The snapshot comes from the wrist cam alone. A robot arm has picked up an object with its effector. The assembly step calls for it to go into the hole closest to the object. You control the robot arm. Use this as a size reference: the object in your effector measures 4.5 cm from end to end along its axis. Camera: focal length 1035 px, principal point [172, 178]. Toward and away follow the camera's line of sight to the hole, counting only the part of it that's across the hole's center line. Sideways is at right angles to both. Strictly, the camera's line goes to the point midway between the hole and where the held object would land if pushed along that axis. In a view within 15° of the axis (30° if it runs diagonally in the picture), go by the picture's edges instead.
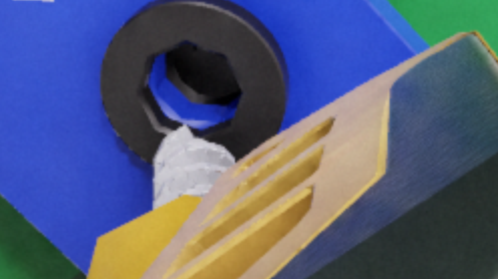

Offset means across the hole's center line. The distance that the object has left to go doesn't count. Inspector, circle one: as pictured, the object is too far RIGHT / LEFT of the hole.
Right
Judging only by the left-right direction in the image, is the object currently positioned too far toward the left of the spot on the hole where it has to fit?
No
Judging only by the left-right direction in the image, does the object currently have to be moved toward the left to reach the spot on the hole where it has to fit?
Yes
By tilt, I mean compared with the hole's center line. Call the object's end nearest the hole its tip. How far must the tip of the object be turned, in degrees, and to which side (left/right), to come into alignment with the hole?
15 degrees, right
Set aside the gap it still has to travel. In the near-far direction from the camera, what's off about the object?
It's too far from the camera.
